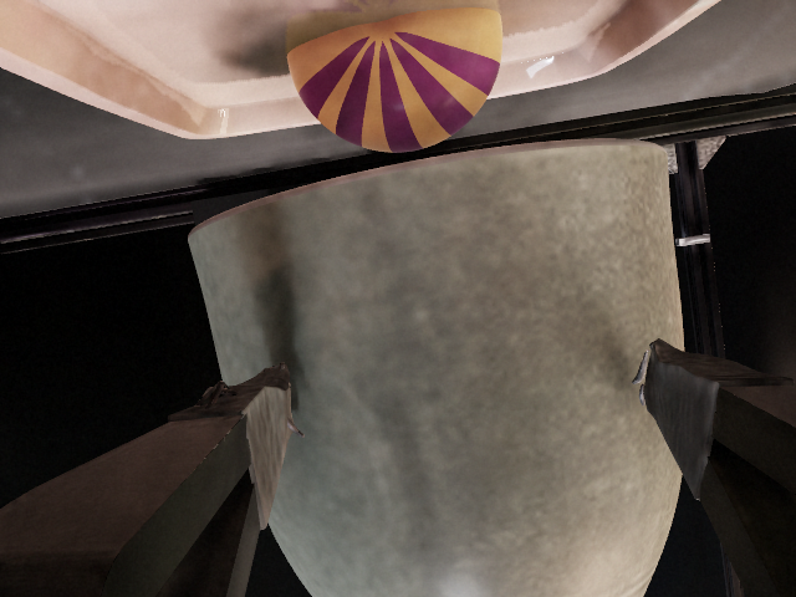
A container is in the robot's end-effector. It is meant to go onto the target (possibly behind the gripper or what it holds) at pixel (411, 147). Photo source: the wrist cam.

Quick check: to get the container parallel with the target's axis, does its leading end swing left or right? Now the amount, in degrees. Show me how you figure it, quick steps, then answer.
Leading end at [426, 198]
50 mm back along its center line: [456, 382]
If it were straight, that would be at [454, 379]
The difference has a component of 1.9 px right
At about 3.69 px/mm, that's 1.9 / 3.69 = 0.5 mm
Its back end leans asin(0.5 / 50) = 1° that way, so its leading end points left
Final answer: 1 degree right
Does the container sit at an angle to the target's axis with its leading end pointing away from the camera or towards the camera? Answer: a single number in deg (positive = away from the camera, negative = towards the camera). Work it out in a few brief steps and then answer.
If it were straight, the container would be seen about 88° from end-on
It's seen about 82° from end-on
Its back end leans 88 - 82 = 6° towards the camera, so its leading end points away from the camera
Final answer: +6
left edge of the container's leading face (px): [201, 237]
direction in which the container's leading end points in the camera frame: [-0.16, -0.99, 0.01]
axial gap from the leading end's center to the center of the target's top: 13.9 mm
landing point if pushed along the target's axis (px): [417, 146]
